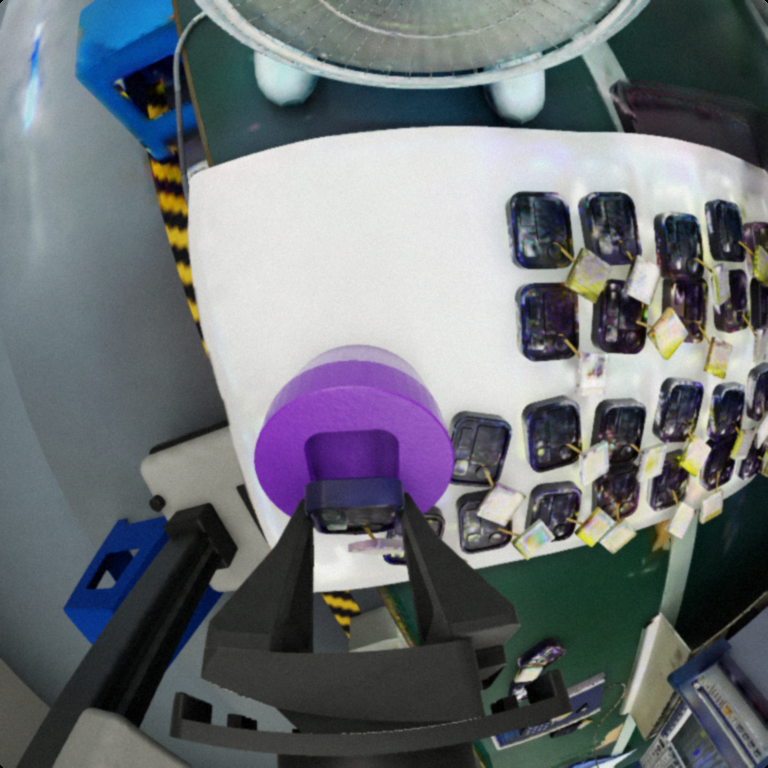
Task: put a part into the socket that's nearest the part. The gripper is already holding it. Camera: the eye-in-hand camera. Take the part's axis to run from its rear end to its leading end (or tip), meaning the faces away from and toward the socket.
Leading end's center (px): (355, 495)
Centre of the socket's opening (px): (354, 474)
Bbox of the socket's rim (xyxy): [300, 427, 399, 511]
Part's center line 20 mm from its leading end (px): (357, 539)
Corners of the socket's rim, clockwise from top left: (300, 433), (399, 427), (399, 507), (317, 511)
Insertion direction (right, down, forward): [-0.06, -0.49, 0.87]
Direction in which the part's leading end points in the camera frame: [-0.08, -0.82, 0.56]
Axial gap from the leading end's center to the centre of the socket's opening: 13.5 mm
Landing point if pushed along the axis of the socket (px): (354, 474)
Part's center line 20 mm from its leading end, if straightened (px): (355, 530)
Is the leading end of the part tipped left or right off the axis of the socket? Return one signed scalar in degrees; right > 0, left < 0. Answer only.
-3
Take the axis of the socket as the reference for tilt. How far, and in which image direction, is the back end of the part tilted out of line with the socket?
3° to the right
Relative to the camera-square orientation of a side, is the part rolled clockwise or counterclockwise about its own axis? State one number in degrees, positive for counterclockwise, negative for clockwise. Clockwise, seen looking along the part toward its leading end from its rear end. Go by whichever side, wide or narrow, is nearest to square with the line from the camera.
+1
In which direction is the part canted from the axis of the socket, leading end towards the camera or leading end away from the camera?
Towards
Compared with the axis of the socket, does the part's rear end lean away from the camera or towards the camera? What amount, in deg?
Away, 26 degrees
